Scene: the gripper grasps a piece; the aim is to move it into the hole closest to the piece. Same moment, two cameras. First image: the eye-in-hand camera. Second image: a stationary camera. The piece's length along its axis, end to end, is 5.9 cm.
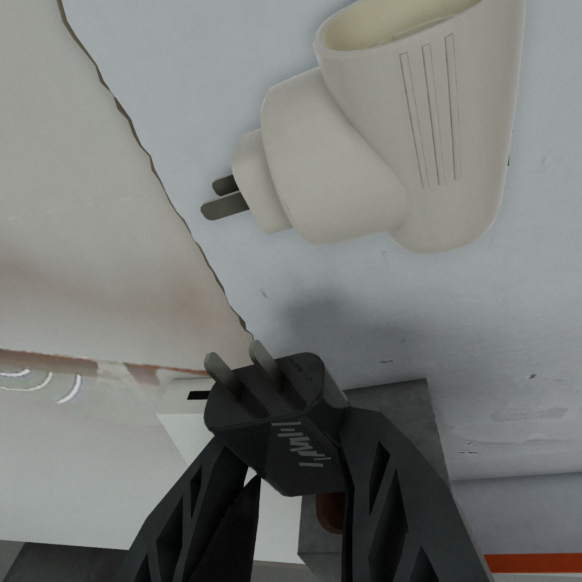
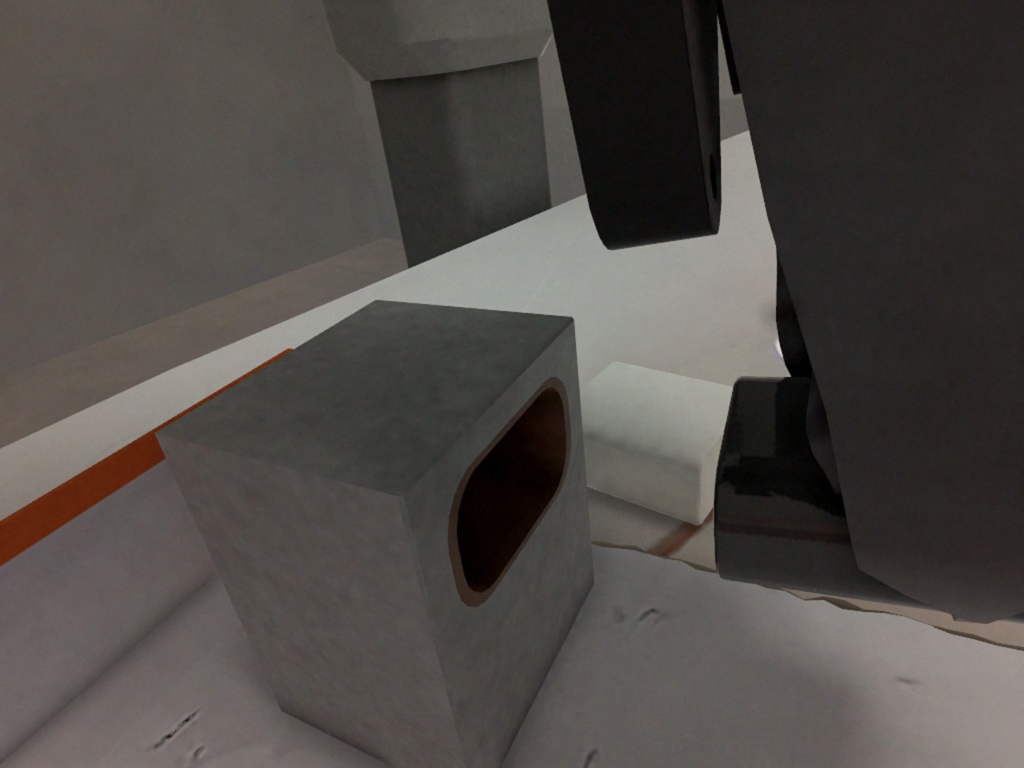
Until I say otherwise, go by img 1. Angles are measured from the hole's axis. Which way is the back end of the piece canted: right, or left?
It's canted left.

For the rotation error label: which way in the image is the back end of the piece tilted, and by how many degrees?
Left, 6°

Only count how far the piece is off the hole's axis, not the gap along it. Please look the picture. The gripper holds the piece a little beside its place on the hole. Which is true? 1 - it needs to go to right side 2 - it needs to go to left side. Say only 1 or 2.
1
